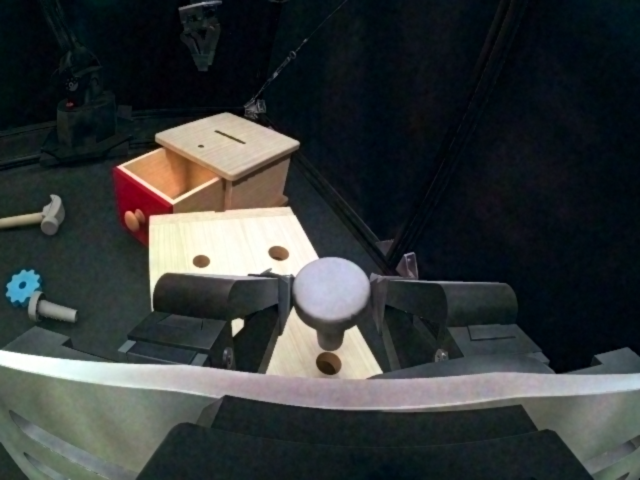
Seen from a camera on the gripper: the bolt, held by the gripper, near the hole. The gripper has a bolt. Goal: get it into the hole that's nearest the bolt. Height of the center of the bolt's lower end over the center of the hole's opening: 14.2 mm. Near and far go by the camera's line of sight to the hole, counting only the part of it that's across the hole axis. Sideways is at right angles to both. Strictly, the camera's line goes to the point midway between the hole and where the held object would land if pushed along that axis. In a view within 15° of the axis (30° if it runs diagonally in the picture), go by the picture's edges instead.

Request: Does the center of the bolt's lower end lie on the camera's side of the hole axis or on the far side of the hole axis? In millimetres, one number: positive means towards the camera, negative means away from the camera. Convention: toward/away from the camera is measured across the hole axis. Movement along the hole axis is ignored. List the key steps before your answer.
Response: Lower end at (330, 340), hole at (328, 363)
Gap along the axis ≈ 14.2 mm
Pushed straight in, it lands at (323, 351)
Its miss has a component of 7.5 px away from the camera
Scale that way ≈ 1.4 px/mm
Offset = 7.5 / 1.4 = 5.4 mm
So: -5.4
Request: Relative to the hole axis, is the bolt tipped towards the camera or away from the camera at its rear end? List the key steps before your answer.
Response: Lower end at (330, 340)
50 mm back along its center line: (331, 292)
If it were straight, that would be at (360, 283)
The difference has a component of 18.5 px towards the camera
At about 1.6 px/mm, that's 18.5 / 1.6 = 11.6 mm
Its rear end leans asin(11.6 / 50) = 13° that way, so its lower end points away from the camera
So: Towards
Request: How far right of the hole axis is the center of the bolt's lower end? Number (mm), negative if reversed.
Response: -6.0
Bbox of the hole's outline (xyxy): [316, 351, 341, 375]
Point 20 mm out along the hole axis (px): (338, 346)
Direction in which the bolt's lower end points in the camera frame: [0.02, 0.68, 0.74]
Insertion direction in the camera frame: [-0.25, 0.74, 0.62]
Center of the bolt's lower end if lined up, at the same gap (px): (335, 351)
